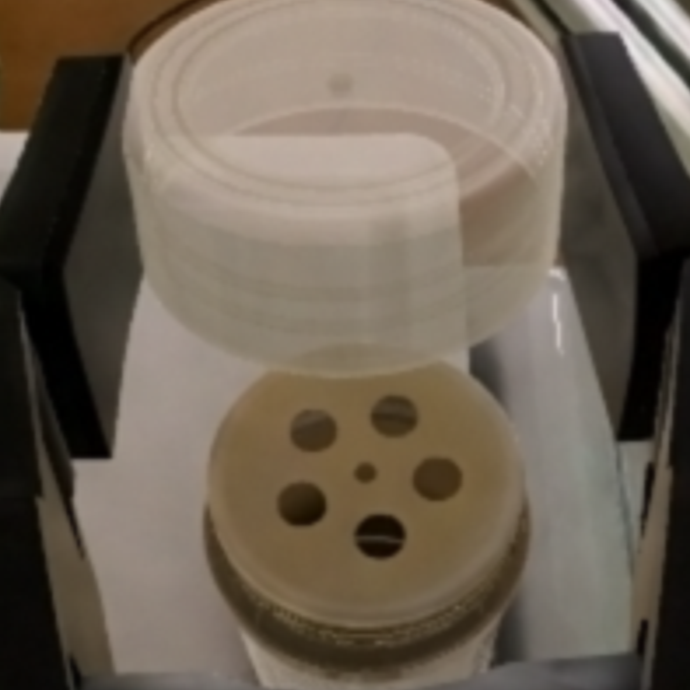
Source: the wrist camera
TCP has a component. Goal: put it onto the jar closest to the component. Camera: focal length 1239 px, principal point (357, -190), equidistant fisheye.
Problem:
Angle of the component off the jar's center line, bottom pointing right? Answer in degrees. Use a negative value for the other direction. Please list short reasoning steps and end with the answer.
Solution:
Bottom at (348, 223)
10 mm back along its center line: (344, 149)
If it were straight, that would be at (346, 166)
The difference has a component of 0.9 px left
At about 10.08 px/mm, that's 0.9 / 10.08 = 0.1 mm
Its upper end leans asin(0.1 / 10) = 1° that way, so its bottom points right
=> +1

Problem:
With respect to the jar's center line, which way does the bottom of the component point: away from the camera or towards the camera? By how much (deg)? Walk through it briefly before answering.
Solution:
Bottom at (348, 223)
10 mm back along its center line: (344, 149)
If it were straight, that would be at (346, 166)
The difference has a component of 18.8 px away from the camera
At about 7.85 px/mm, that's 18.8 / 7.85 = 2.4 mm
Its upper end leans asin(2.4 / 10) = 14° that way, so its bottom points towards the camera
=> towards, 14°

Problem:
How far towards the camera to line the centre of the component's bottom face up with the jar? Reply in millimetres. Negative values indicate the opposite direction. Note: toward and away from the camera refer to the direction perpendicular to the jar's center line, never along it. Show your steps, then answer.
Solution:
Bottom at (348, 223), jar at (365, 471)
Gap along the axis ≈ 38.3 mm
Pushed straight on, it lands at (355, 389)
Its miss has a component of 83.1 px away from the camera
Scale that way ≈ 6.91 px/mm
Offset = 83.1 / 6.91 = 12.0 mm
=> +12.0

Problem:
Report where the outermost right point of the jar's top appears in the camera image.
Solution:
(526, 462)

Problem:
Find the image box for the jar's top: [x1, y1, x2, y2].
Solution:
[207, 339, 524, 617]

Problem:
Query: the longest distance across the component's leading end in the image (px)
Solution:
420 px

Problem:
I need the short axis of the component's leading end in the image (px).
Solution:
273 px

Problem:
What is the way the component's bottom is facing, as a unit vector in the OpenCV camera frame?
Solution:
[0.03, 0.93, 0.38]

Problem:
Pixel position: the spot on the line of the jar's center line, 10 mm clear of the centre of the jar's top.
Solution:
(364, 439)

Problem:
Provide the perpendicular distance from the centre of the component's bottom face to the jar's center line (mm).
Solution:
12.0 mm

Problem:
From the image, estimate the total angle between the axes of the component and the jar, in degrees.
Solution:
14°
